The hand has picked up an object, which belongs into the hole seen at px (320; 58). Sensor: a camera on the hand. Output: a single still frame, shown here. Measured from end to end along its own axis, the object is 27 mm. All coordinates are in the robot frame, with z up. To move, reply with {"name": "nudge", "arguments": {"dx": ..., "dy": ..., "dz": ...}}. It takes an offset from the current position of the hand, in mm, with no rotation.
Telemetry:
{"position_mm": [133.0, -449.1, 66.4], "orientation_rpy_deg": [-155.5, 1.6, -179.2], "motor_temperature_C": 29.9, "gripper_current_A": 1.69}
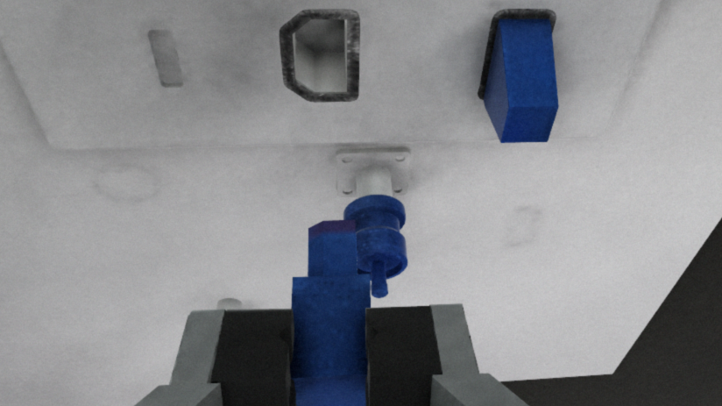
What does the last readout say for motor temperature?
29.9 C
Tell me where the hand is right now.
[133.0, -449.1, 66.4]
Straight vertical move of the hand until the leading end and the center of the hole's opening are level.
{"name": "nudge", "arguments": {"dx": 0.0, "dy": 0.0, "dz": -30.8}}
